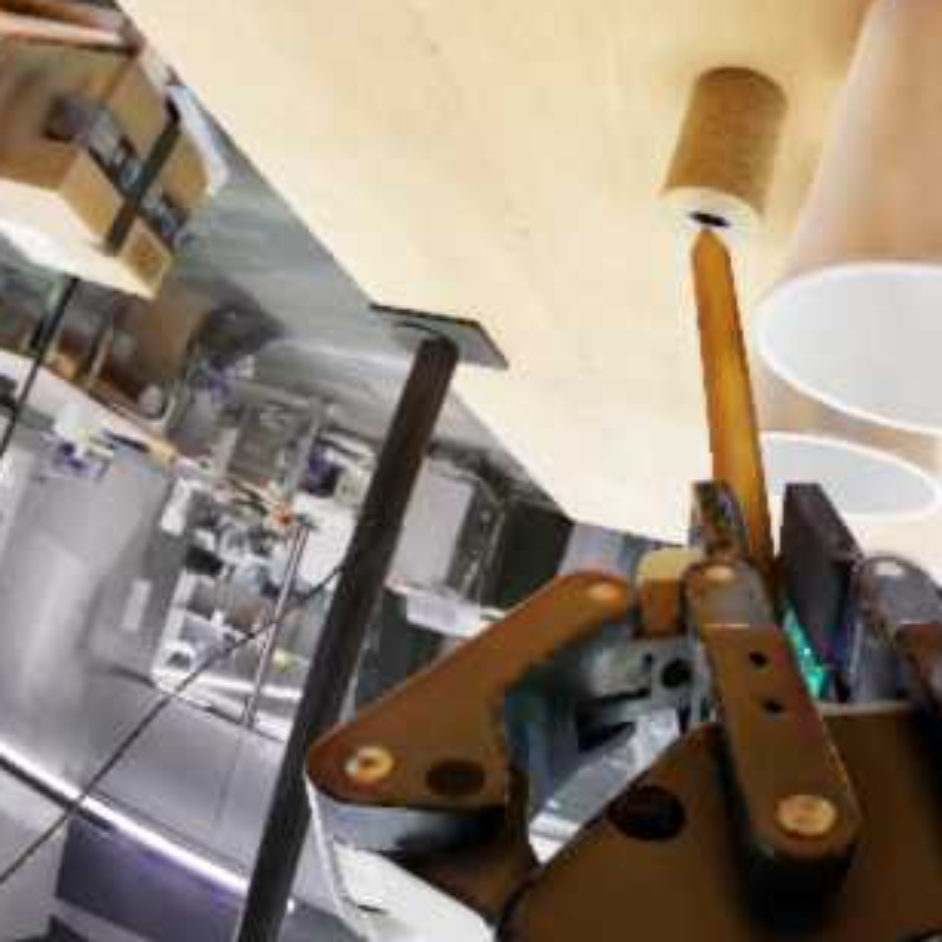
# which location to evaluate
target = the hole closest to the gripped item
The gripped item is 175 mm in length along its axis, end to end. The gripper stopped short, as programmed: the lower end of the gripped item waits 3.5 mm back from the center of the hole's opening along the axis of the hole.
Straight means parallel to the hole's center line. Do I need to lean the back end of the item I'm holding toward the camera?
No.
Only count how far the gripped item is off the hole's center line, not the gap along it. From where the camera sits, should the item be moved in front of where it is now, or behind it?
behind
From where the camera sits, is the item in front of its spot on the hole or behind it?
in front
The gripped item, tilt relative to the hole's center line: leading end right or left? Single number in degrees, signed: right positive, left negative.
-12
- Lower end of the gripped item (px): (705, 223)
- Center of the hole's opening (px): (709, 219)
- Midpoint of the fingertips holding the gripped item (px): (750, 522)
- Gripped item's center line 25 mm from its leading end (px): (712, 269)
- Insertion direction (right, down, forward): [0.27, -0.92, 0.28]
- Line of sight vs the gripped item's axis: 33 deg
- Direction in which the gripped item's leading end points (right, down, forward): [0.02, -0.73, 0.69]
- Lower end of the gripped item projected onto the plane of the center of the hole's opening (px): (707, 214)
